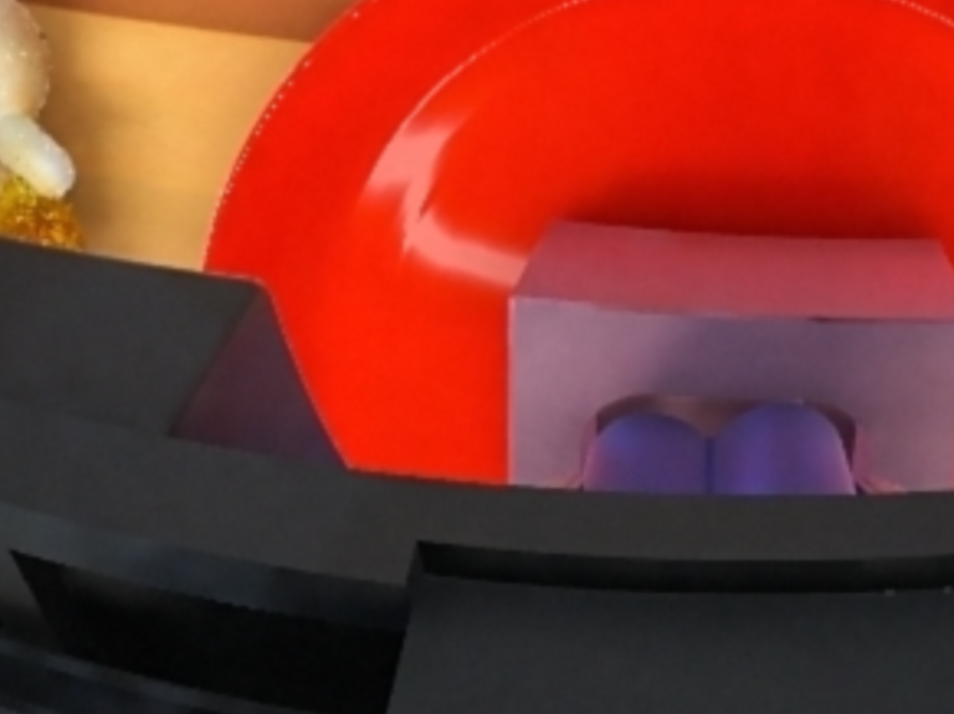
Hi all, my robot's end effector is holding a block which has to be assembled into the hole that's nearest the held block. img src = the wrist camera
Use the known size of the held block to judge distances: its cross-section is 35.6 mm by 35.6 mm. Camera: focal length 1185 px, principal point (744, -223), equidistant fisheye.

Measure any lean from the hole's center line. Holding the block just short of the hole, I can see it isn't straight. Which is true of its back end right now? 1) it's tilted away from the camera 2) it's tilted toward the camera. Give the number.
2

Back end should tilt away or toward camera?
away

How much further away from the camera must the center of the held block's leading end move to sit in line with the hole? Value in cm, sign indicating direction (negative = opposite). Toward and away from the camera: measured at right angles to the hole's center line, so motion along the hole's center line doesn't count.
0.21

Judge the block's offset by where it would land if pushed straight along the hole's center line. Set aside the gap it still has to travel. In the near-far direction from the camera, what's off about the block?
It's too near the camera.

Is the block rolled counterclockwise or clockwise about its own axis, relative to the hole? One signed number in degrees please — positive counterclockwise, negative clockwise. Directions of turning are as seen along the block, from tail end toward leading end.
8

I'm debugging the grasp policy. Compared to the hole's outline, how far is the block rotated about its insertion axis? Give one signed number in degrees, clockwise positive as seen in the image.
-8°
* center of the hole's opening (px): (722, 519)
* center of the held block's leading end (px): (721, 516)
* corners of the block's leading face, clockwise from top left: (582, 414), (837, 394), (855, 605), (611, 624)
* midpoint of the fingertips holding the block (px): (714, 503)
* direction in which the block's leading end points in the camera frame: [-0.02, 0.17, 0.99]
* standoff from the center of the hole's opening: 0.28 cm
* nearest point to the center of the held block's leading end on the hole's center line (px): (722, 528)
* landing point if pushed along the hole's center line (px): (721, 507)
